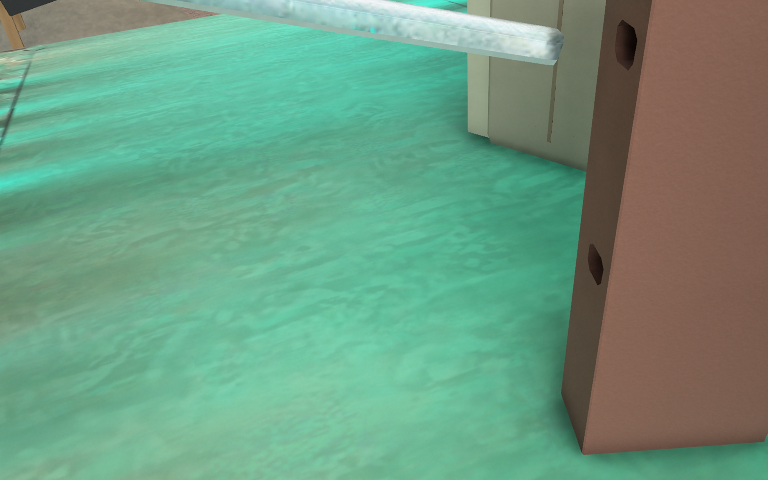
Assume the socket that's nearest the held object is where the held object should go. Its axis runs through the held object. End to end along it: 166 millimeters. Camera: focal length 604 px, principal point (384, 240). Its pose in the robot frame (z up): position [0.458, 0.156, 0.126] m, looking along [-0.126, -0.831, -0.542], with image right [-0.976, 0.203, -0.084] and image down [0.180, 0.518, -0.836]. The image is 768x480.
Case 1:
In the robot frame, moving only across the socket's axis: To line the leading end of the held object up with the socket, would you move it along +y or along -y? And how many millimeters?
+y, 6 mm

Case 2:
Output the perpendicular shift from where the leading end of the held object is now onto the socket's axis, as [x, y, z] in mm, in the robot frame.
[1.2, 6.4, 1.0]

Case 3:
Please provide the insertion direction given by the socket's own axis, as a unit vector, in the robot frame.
[-0.98, 0.18, 0.00]
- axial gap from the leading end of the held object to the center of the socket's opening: 13 mm
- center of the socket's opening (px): (625, 45)

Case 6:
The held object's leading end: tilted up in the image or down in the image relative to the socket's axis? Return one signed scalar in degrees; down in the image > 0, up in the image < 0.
14

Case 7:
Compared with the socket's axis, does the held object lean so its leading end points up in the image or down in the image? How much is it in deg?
down, 14°

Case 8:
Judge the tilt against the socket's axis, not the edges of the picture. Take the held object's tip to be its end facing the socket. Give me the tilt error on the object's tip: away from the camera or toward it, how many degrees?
Away from the camera, 5°

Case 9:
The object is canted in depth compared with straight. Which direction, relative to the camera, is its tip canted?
Away from the camera
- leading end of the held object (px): (555, 47)

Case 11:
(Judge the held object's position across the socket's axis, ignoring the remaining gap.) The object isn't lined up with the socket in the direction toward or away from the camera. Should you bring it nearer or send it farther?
Nearer

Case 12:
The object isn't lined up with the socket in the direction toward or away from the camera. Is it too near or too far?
Too far

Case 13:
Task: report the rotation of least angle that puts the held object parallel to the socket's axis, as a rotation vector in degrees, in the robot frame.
[3, 14, 0]
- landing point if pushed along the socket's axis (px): (614, 42)
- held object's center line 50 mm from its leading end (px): (334, 9)
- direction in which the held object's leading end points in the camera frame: [0.99, 0.12, 0.12]
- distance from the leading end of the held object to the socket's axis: 7 mm
